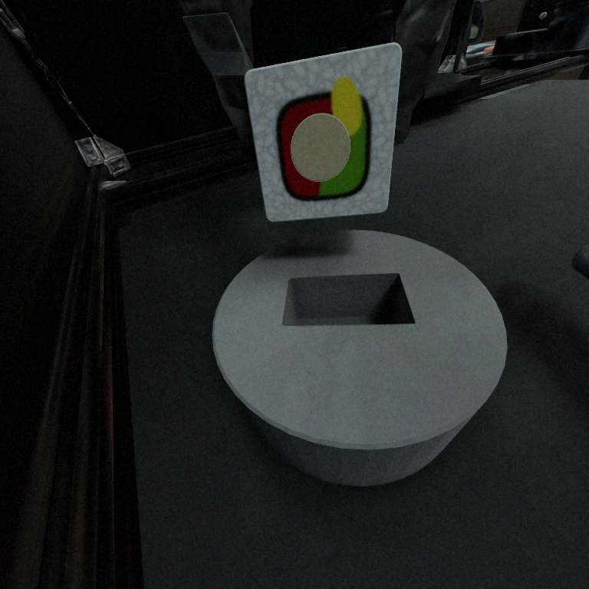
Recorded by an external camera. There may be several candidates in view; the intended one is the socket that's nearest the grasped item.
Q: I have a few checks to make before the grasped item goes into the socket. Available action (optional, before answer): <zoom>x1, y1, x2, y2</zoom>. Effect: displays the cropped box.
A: <zoom>120, 0, 480, 360</zoom>
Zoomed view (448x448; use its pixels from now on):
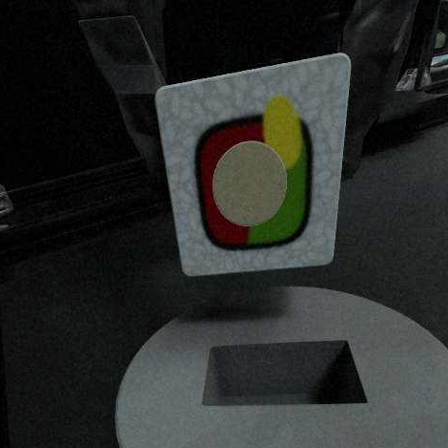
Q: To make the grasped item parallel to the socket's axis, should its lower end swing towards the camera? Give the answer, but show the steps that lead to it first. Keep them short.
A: If it were straight, the grasped item would be seen about 64° from end-on
It's seen about 76° from end-on
Its tail end leans 76 - 64 = 12° away from the camera, so its lower end points towards the camera
=> no
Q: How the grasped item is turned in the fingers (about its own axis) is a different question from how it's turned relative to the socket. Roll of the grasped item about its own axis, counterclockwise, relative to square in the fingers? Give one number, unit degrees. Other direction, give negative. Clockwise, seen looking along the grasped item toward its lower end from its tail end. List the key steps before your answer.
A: Across its lower end, its midline runs from x=190, y=267 to x=324, y=255
Square in the fingers, that would run from x=190, y=266 to x=324, y=255
So it's rolled about 1° counterclockwise
=> 1
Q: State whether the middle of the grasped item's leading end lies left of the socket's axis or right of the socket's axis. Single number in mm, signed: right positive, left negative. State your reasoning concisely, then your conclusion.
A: Lower end at x=255, y=261, socket at x=278, y=370
Gap along the axis ≈ 18.9 mm
Pushed straight in, it lands at x=258, y=318
Its miss has a component of 18.7 px left
Scale that way ≈ 3.52 px/mm
Offset = 18.7 / 3.52 = 5.3 mm
=> -5.3
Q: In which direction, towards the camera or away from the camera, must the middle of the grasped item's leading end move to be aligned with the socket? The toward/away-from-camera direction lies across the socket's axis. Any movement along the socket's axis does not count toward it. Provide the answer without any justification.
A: towards
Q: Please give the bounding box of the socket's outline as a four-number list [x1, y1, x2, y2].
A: [201, 339, 368, 406]
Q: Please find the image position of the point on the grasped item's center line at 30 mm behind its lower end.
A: x=248, y=125
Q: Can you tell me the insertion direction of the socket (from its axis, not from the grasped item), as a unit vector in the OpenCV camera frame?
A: [0.13, 0.72, 0.68]
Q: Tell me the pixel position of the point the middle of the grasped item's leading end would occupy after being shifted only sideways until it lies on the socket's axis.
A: x=279, y=309
